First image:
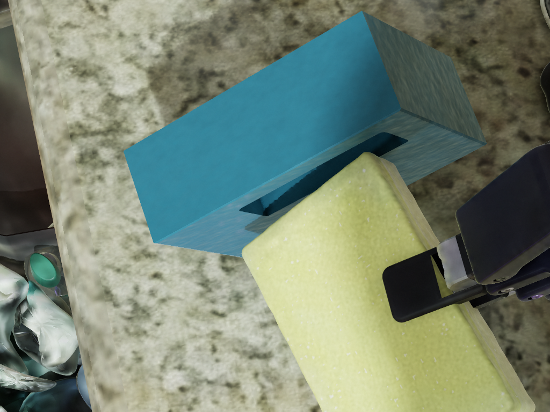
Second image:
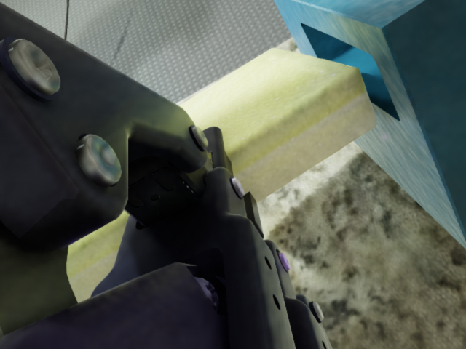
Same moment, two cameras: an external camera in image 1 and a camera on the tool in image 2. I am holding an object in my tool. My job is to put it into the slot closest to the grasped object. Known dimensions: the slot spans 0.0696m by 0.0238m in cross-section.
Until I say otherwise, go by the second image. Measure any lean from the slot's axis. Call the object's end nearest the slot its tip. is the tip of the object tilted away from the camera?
yes
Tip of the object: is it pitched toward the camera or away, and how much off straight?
Away, 11°
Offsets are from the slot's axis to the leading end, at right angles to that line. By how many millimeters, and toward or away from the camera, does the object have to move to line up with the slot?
10.3 mm toward the camera.
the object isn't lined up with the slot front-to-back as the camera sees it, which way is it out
back, away from the camera
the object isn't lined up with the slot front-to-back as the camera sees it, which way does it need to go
forward, toward the camera
